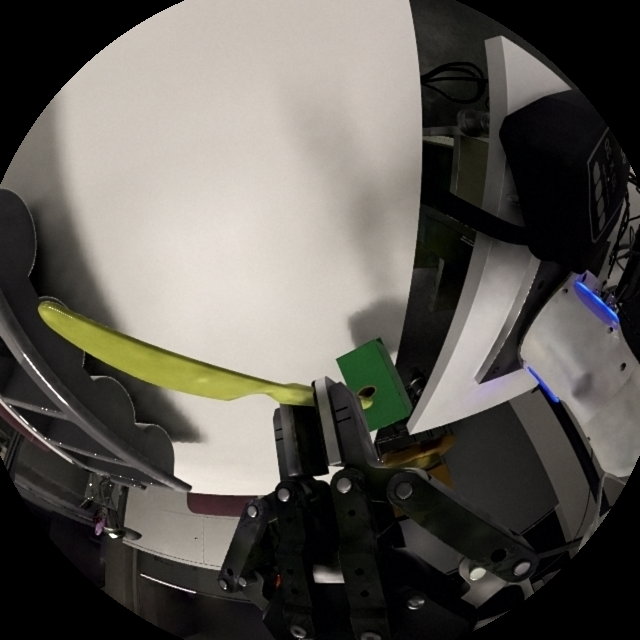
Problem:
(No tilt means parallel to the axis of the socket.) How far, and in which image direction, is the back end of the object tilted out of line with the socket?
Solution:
3° to the left
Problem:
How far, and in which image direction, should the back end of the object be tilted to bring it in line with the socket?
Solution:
3° to the right
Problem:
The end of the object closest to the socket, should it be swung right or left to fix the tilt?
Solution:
It should be swung left.
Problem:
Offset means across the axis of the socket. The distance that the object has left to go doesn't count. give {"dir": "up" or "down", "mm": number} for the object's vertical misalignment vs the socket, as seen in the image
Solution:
{"dir": "down", "mm": 7.0}
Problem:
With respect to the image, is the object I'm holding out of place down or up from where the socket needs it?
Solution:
down
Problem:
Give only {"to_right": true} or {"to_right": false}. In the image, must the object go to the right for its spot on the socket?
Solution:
{"to_right": false}
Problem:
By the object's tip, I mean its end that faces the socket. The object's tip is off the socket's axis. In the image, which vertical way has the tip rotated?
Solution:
Down
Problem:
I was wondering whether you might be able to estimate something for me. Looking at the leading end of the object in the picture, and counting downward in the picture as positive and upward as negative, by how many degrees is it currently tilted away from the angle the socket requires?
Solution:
+9°
